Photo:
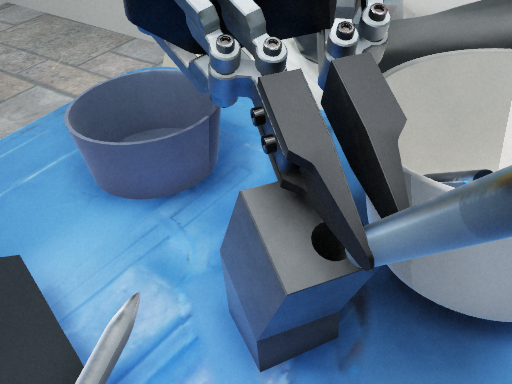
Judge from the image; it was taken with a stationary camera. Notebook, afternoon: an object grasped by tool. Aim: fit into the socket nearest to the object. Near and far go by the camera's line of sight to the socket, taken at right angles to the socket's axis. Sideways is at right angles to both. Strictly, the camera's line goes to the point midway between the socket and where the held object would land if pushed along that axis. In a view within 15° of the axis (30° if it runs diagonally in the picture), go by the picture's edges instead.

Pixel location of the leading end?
[364, 248]

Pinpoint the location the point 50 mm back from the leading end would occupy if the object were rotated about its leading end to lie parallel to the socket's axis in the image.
[445, 148]

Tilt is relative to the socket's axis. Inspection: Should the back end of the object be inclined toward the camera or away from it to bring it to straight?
The back end should be inclined 17° away from the camera.

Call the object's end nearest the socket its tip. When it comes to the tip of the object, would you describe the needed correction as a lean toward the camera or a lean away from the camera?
Toward

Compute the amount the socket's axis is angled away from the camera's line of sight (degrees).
32°

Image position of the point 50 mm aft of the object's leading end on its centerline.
[446, 222]

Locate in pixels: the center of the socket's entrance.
[332, 241]

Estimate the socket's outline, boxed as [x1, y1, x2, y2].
[311, 221, 353, 261]

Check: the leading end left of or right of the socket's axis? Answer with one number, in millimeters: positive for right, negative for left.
+8.5

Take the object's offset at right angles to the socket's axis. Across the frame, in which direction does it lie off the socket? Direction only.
right

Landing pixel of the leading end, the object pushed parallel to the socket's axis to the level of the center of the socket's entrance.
[360, 253]

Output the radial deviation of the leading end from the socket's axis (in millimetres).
8.8 mm
